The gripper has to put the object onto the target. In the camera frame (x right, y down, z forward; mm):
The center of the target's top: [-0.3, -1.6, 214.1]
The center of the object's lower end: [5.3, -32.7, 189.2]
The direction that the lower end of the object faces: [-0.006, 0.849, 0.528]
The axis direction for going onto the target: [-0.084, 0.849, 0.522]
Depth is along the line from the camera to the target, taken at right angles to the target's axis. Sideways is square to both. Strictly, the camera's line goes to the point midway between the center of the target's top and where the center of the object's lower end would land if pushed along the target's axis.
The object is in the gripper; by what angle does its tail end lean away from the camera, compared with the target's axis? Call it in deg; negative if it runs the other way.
-1
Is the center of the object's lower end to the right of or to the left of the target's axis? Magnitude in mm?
right, 3 mm
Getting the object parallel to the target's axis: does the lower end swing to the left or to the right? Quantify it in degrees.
left, 4°
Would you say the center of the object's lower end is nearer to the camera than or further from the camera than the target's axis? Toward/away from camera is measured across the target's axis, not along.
nearer
